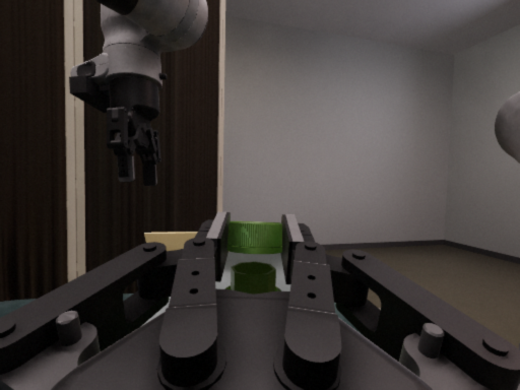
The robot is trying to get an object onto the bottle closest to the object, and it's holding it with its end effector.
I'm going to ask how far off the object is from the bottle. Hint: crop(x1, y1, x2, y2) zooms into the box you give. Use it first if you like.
crop(190, 190, 300, 300)
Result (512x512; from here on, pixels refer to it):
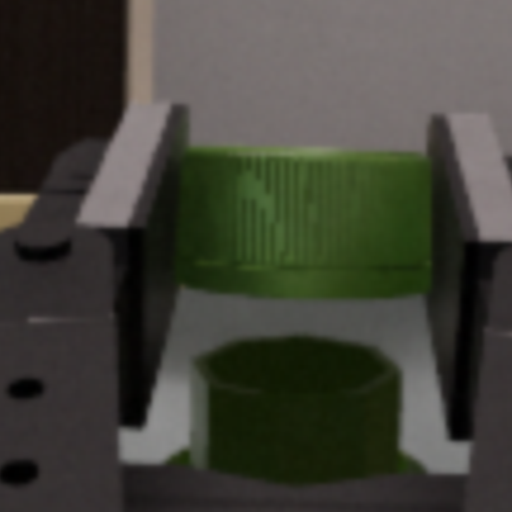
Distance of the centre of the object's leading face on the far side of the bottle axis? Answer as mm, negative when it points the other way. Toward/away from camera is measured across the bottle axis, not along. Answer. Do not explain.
-0.2
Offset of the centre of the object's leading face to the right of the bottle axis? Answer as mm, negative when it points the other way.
0.5
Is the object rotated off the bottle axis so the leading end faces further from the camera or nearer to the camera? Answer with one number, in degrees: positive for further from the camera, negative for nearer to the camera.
-8
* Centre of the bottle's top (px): (296, 364)
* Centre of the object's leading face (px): (302, 284)
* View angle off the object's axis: 84°
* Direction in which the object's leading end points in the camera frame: [-0.03, 1.00, -0.09]
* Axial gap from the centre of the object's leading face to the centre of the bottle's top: 9.6 mm
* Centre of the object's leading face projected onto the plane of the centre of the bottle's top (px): (300, 365)
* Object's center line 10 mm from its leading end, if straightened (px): (304, 200)
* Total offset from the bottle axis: 0.6 mm
